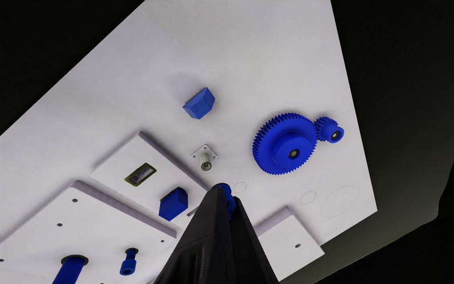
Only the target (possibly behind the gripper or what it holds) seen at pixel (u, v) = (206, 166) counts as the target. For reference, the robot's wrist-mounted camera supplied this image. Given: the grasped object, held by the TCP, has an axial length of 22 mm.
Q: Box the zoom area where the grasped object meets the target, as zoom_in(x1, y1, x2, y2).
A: zoom_in(170, 150, 270, 250)
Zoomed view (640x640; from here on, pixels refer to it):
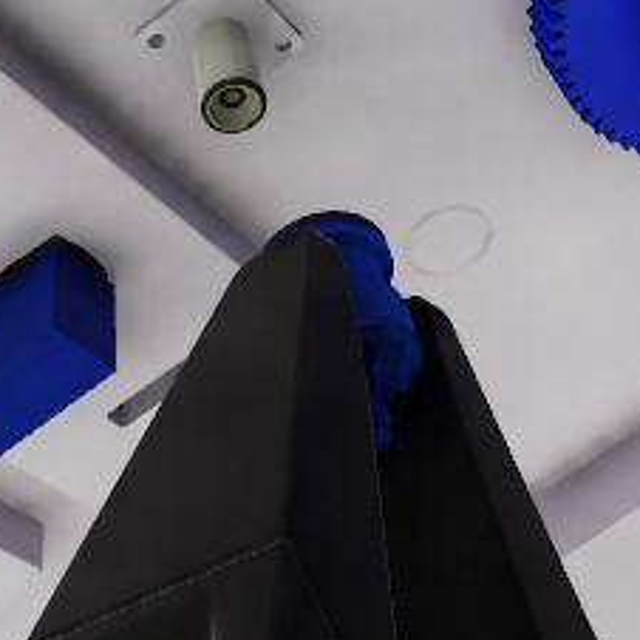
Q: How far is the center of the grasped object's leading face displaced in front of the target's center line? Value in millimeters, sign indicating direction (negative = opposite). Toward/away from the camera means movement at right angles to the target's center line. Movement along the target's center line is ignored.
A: -3
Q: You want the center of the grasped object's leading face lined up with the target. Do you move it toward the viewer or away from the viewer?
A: toward
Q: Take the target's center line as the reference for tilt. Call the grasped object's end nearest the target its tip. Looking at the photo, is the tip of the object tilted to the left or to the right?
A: To the left.
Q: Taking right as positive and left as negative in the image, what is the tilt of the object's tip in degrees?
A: -2°
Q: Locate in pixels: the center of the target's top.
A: [234, 108]
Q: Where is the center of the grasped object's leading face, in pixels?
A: [321, 260]
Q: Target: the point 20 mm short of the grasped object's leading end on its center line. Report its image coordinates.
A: [369, 418]
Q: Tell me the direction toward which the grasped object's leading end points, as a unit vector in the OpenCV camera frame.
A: [-0.25, -0.46, 0.85]
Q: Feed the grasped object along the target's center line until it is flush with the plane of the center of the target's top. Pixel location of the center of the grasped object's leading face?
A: [282, 115]
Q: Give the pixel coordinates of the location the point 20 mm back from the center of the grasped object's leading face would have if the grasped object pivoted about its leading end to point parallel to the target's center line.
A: [363, 419]
